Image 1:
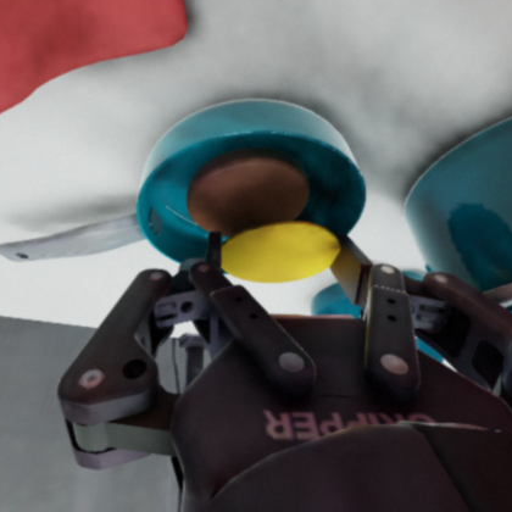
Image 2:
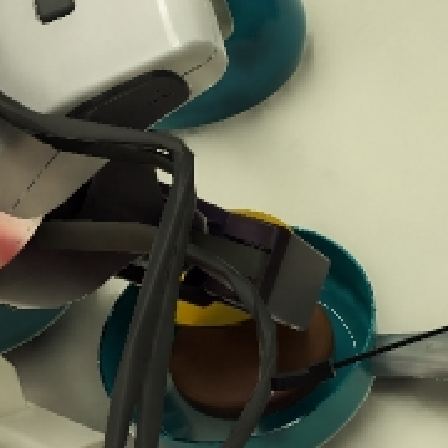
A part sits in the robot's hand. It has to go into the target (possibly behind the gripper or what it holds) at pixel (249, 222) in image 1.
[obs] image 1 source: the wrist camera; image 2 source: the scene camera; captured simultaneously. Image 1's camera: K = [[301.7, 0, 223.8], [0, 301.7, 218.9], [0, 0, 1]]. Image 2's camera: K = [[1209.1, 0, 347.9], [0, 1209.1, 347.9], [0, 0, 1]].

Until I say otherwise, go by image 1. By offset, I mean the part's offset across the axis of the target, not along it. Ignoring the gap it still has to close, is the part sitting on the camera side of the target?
No

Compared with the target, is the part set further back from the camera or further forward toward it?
Further back

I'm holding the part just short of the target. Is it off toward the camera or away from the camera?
It's off away from the camera.

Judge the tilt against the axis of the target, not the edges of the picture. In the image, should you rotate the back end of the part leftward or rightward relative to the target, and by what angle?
Rightward, 2°

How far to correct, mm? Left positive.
12.1 mm
